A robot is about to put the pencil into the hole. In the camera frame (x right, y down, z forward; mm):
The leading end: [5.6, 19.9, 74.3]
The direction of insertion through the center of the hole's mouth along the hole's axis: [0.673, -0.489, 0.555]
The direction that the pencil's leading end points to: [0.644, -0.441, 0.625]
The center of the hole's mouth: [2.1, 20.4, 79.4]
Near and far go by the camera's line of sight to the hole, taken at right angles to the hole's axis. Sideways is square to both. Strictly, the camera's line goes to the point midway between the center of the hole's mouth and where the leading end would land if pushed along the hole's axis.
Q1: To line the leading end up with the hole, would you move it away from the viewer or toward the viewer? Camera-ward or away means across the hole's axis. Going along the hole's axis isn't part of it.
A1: Away
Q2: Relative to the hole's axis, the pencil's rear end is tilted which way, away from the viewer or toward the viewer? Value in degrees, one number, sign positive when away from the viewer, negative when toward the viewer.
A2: -5
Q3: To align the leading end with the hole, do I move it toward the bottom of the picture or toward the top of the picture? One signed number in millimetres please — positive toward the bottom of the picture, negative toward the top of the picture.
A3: -3.1
